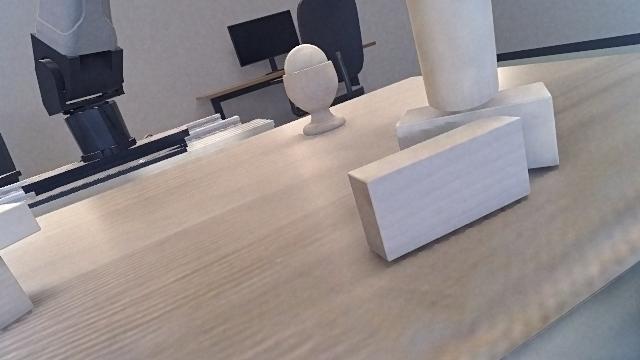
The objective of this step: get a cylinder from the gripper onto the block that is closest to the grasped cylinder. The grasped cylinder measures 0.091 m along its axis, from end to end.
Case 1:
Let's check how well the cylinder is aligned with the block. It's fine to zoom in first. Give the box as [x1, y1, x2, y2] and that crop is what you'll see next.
[310, 0, 640, 330]
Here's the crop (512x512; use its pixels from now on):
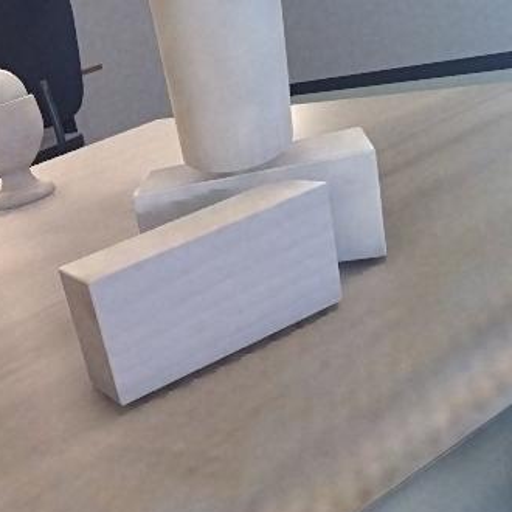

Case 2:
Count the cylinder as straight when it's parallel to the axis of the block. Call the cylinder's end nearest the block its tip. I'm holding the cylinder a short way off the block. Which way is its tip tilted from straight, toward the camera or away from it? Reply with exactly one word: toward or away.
away

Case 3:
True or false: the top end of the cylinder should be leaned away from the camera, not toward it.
True

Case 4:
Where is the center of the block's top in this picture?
(244, 160)

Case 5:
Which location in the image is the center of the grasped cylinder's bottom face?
(236, 144)

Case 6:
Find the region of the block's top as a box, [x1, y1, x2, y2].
[129, 125, 376, 195]

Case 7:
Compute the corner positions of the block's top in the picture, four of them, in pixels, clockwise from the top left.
(148, 170), (362, 125), (376, 147), (129, 195)

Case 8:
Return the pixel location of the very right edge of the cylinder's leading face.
(293, 132)

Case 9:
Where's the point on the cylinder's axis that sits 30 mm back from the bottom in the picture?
(219, 42)

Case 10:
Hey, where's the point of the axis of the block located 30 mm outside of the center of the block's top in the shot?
(226, 54)

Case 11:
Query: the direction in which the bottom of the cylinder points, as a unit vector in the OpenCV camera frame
[0.35, 0.76, 0.55]

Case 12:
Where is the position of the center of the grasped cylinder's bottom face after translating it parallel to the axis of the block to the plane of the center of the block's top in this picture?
(239, 162)

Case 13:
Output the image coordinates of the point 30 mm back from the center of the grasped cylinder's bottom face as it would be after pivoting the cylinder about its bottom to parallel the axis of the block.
(216, 36)

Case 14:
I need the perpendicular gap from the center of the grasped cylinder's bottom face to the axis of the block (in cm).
0.16 cm

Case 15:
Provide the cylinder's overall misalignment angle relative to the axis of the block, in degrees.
16.6 deg
